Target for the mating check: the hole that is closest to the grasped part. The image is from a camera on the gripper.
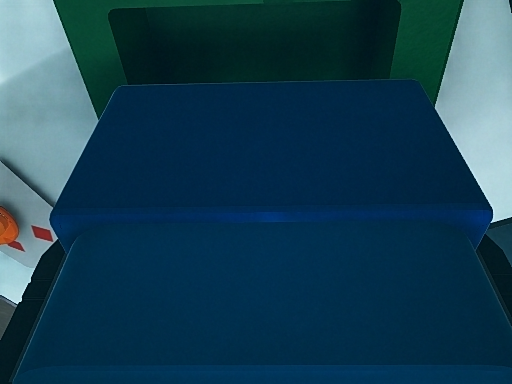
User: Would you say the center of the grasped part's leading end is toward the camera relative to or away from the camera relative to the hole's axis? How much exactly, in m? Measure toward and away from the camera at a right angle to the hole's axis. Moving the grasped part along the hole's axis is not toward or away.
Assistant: 0.0064 m away
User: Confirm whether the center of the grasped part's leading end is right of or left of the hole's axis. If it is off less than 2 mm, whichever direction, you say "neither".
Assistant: Right
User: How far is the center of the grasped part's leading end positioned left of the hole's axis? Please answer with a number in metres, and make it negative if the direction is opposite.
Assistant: -0.0046
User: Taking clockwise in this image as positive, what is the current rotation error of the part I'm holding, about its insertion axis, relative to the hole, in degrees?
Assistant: +2°
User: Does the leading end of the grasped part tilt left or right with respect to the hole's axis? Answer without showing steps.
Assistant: Left
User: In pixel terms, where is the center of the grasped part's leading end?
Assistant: (267, 190)
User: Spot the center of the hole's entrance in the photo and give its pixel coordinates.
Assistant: (257, 129)
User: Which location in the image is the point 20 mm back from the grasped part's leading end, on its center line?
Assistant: (268, 251)
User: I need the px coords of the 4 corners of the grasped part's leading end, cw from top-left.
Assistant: (114, 82), (420, 75), (370, 263), (168, 264)
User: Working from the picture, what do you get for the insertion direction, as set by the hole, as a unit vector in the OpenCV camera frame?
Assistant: [0.08, -0.68, 0.73]
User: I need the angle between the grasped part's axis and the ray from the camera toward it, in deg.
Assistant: 43
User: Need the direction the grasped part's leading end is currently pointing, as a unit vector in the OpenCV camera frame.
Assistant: [0.01, -0.69, 0.73]
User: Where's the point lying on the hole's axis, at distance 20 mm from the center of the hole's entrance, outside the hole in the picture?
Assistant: (250, 176)
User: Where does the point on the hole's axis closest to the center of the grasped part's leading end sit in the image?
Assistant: (251, 169)
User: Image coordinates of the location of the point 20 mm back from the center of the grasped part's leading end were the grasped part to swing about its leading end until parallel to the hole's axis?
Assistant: (261, 251)
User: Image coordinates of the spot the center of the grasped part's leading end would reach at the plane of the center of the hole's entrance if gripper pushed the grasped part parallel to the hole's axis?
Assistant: (271, 149)
